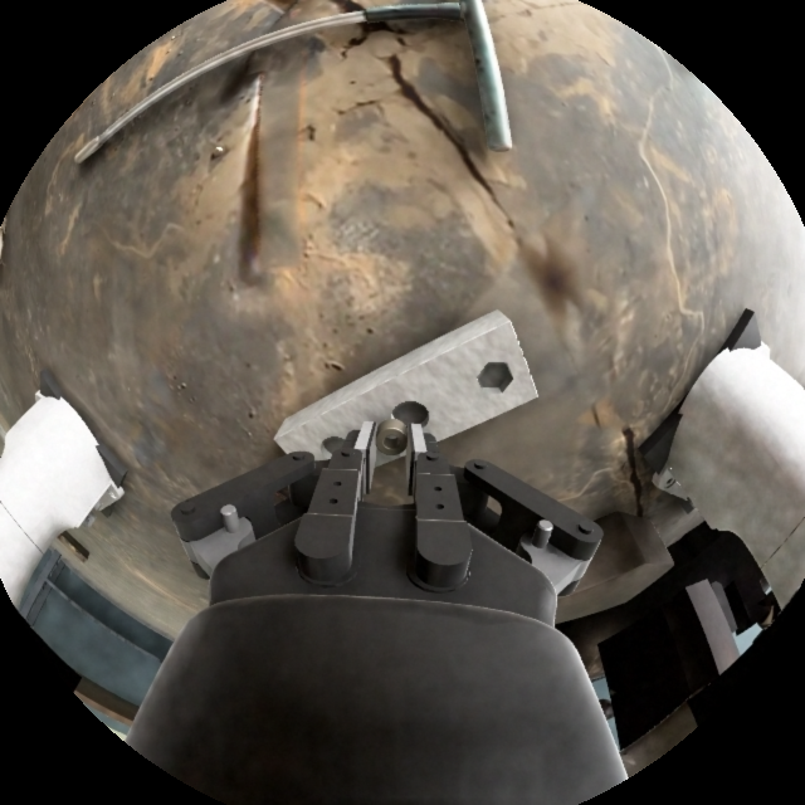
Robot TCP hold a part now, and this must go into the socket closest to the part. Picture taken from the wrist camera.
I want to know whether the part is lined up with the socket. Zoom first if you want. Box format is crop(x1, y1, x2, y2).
crop(330, 350, 460, 480)
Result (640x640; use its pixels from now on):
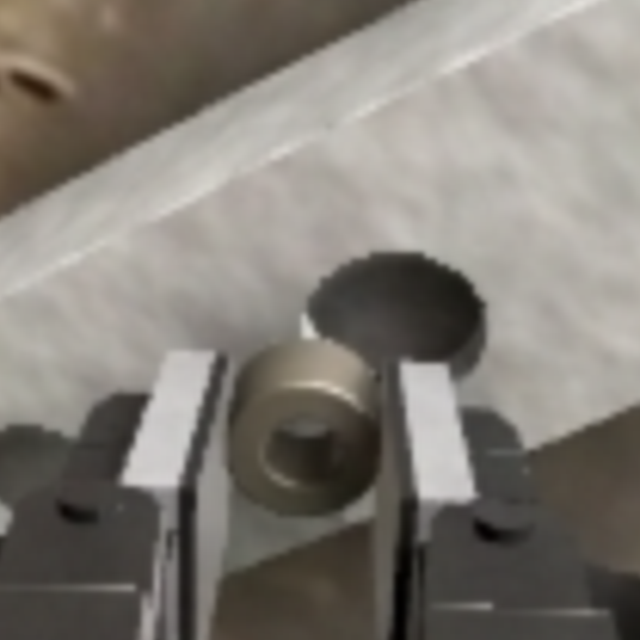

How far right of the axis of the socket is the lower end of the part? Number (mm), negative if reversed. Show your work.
Leading end at (306, 403), socket at (394, 331)
Gap along the axis ≈ 4.4 mm
Pushed straight in, it lands at (308, 380)
Its miss has a component of 84.4 px left
Scale that way ≈ 8.95 px/mm
Offset = 84.4 / 8.95 = 9.4 mm
So: -9.4

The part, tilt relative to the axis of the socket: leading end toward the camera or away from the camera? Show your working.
If it were straight, the part would be seen about 36° from end-on
It's seen about 30° from end-on
Its tail end leans 36 - 30 = 6° toward the camera, so its leading end points away from the camera
So: away

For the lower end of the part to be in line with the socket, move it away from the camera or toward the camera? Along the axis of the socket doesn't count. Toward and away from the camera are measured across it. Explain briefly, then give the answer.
Leading end at (306, 403), socket at (394, 331)
Gap along the axis ≈ 4.4 mm
Pushed straight in, it lands at (308, 380)
Its miss has a component of 52.6 px away from the camera
Scale that way ≈ 7.38 px/mm
Offset = 52.6 / 7.38 = 7.1 mm
So: toward
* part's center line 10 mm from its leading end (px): (303, 450)
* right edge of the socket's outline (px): (487, 335)
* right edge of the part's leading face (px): (382, 406)
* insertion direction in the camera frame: [0.02, -0.51, 0.86]
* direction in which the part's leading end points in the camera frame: [0.00, -0.41, 0.91]
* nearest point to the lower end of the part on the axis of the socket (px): (394, 354)
